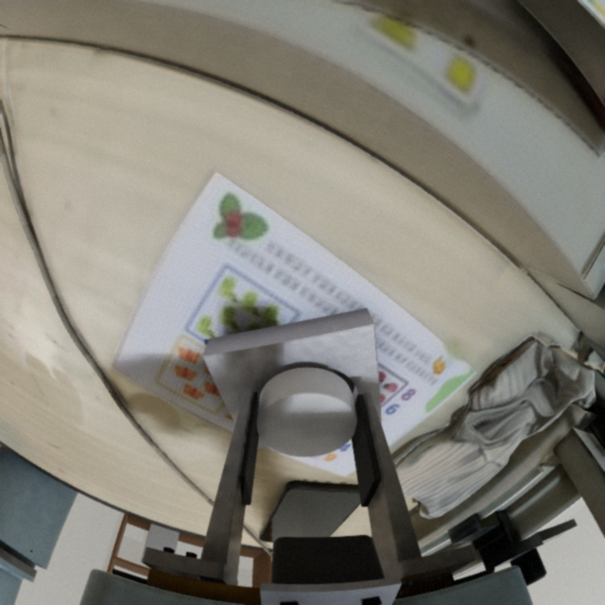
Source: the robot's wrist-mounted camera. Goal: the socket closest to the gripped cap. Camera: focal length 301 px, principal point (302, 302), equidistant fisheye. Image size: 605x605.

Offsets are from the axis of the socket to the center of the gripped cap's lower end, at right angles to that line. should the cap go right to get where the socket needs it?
yes
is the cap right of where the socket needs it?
no
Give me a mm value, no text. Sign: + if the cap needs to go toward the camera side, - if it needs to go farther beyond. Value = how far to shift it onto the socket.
-5
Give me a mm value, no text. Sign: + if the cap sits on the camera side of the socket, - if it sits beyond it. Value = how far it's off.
5
